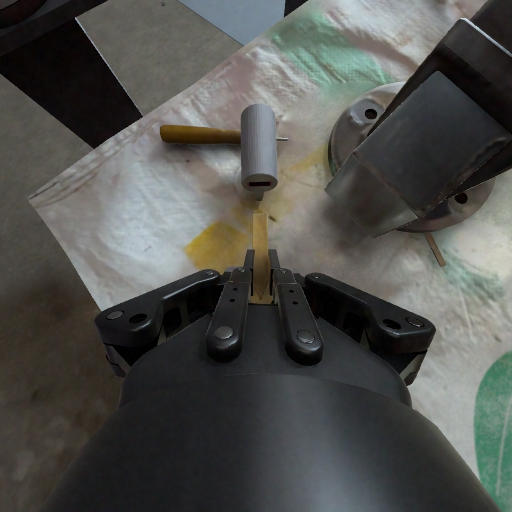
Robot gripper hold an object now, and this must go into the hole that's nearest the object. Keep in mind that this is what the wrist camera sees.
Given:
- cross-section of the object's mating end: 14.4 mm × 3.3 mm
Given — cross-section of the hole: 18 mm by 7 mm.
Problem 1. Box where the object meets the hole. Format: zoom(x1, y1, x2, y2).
zoom(180, 140, 320, 280)
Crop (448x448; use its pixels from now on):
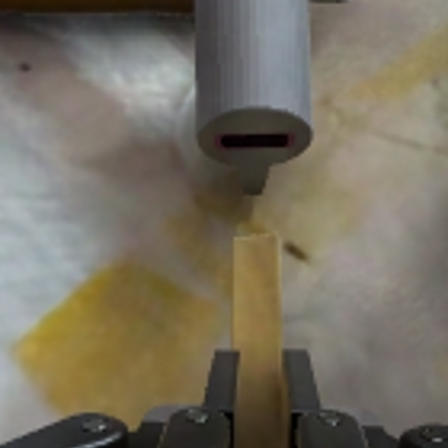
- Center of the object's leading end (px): [255, 236]
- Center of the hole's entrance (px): [254, 141]
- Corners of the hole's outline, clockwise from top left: [220, 135], [289, 133], [287, 146], [221, 148]
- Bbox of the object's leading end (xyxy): [230, 231, 280, 240]
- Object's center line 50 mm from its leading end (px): [257, 415]
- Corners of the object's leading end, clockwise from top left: [230, 236], [277, 231], [280, 235], [234, 240]
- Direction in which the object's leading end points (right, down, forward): [-0.01, -0.99, 0.15]
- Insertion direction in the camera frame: [-0.02, -0.99, 0.13]
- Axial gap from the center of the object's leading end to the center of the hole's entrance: 23 mm
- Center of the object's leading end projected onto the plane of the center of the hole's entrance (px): [253, 158]

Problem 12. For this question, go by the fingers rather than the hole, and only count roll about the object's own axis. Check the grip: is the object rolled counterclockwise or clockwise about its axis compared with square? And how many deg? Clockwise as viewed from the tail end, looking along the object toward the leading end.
Unclear from this view: probably between 1 degree clockwise and 28 degrees counterclockwise. A closer look or another angle would help.

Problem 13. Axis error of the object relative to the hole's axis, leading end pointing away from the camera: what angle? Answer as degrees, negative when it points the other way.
+1

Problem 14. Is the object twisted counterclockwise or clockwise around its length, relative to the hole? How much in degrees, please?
Hard to tell from this view: somewhere between 7 degrees counterclockwise and 35 degrees counterclockwise. A closer look or another angle would help.

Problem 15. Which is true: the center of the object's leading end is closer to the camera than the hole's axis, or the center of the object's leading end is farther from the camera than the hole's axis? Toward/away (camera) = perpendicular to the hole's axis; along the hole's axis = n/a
Farther

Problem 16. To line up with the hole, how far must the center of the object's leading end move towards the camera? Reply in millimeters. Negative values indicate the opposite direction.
+9
